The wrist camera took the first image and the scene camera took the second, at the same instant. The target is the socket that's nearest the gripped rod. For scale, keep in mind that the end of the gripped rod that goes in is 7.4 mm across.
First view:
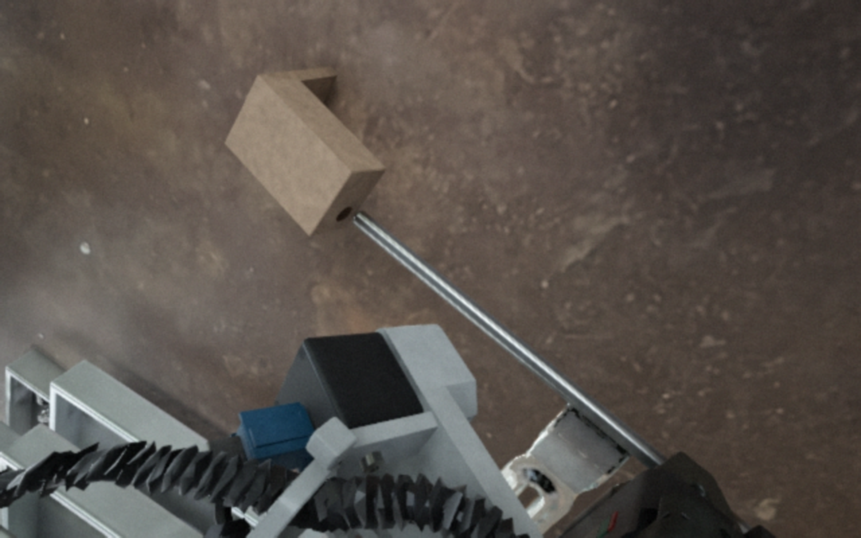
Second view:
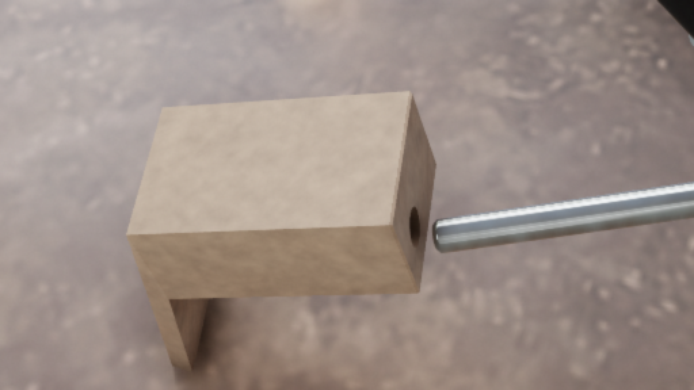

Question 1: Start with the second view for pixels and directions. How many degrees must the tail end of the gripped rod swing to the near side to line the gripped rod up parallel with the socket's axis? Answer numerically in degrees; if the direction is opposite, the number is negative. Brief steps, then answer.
If it were straight, the gripped rod would be seen about 77° from end-on
It's seen about 81° from end-on
Its tail end leans 81 - 77 = 4° to the far side, so its leading end points to the near side
So: 4
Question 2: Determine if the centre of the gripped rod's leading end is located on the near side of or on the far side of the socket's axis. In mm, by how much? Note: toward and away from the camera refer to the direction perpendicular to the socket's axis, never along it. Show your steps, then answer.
The second view: leading end at [434, 237], socket at [414, 227]
The first view: leading end at [356, 216], socket at [344, 214]
Let g be the gap along the axis, d the offset away from the second view's camera, and s the offset downward in the second view
s ≈ 2.3 mm
In the second view it looks 4.1 mm out along the axis: 0.97 g + 0.24 d = 4.1
In the first view it looks 3.4 mm across the axis (right is positive): 0.92 d - 0.39 s = 3.4
Solving: g = 3.1 mm, d = 4.7 mm
So: Far side, 4.7 mm
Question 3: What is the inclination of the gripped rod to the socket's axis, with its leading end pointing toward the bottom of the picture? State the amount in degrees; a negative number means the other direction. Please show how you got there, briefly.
Leading end at [434, 237]
30 mm back along its center line: [575, 216]
If it were straight, that would be at [576, 232]
The difference has a component of 15.6 px toward the top of the picture
At about 4.82 px/mm, that's 15.6 / 4.82 = 3.2 mm
Its tail end leans asin(3.2 / 30) = 6° that way, so its leading end points toward the bottom of the picture
So: 6
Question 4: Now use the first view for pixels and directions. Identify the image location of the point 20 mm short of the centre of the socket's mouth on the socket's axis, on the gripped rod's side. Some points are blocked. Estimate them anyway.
[375, 246]
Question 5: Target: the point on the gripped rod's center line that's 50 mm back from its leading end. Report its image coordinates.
[444, 287]
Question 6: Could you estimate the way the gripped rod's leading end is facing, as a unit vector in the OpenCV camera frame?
[-0.75, -0.61, 0.24]
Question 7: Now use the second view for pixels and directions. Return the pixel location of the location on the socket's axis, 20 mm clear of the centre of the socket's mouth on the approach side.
[509, 223]
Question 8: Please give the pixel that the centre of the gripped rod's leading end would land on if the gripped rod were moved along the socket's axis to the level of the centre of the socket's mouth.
[420, 237]
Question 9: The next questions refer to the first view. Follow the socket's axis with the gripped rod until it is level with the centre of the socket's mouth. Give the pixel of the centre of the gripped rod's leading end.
[352, 211]
